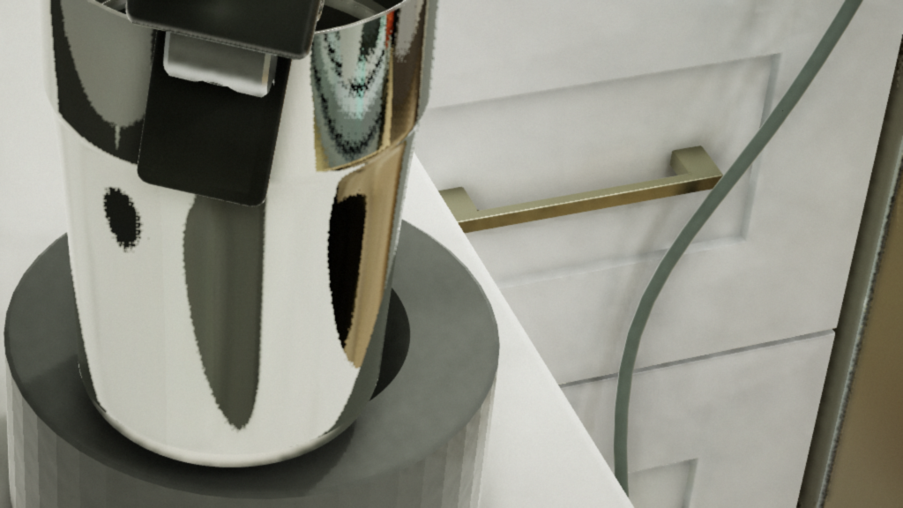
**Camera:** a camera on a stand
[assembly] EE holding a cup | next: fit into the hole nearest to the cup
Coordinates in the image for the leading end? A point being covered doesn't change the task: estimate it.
(229, 381)
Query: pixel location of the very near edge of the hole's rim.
(250, 431)
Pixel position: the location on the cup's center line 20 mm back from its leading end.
(232, 297)
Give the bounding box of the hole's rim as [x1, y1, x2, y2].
[96, 231, 409, 431]
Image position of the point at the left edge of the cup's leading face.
(90, 376)
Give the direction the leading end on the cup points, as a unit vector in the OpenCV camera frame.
[-0.07, 0.80, 0.59]
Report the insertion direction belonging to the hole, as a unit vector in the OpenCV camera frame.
[-0.08, 0.79, 0.61]
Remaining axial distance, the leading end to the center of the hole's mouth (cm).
0.28 cm
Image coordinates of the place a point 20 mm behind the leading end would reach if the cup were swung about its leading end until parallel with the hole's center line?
(232, 299)
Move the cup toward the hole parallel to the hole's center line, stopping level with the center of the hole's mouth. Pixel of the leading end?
(229, 392)
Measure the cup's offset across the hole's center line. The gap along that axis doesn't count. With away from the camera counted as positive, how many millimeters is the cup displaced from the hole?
-19.9 mm
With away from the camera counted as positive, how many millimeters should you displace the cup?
19.9 mm
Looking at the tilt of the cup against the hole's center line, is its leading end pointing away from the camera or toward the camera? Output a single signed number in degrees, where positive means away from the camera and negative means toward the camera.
-1.3
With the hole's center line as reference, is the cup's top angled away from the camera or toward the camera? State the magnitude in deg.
1.3° away
